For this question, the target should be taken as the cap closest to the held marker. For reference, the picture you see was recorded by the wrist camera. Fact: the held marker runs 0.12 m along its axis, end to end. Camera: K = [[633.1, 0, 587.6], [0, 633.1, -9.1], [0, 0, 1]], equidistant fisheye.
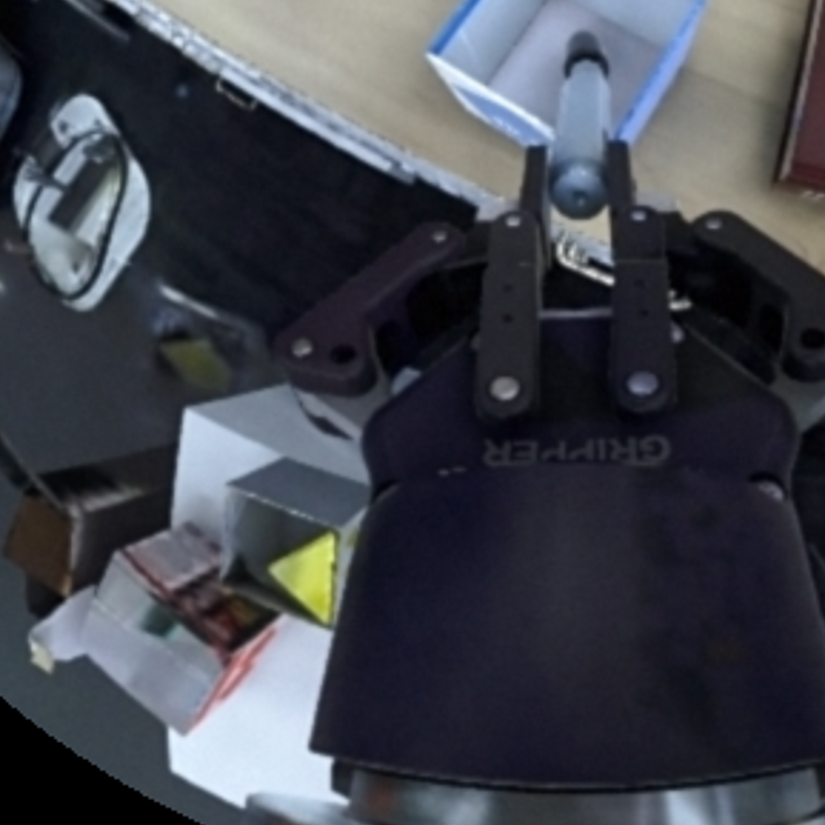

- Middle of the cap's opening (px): [586, 70]
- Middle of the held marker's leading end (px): [586, 75]
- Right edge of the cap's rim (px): [604, 68]
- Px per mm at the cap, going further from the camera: 1.9
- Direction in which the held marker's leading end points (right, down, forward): [0.02, -0.19, 0.98]
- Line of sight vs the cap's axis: 19.7°
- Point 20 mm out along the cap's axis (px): [588, 84]
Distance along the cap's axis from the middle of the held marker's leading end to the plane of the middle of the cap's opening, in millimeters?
Can't tell exactly from this far: roughly 3 to 35 mm. A closer look would settle it.
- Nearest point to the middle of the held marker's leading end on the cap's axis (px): [587, 76]
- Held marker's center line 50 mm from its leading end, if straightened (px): [591, 118]
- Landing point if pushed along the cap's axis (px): [585, 69]
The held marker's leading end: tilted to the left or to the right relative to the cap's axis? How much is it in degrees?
Right, 3.3°
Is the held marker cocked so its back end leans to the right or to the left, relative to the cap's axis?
Left
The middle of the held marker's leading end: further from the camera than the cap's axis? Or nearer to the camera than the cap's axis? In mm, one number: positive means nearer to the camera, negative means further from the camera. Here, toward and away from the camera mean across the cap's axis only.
0.1
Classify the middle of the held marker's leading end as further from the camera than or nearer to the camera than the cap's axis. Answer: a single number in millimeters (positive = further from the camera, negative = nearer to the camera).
-0.1
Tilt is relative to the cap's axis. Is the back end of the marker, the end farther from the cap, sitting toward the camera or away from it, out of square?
Toward the camera
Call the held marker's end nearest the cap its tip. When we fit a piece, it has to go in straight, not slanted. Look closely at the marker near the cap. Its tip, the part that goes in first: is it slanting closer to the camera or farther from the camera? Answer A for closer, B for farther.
B
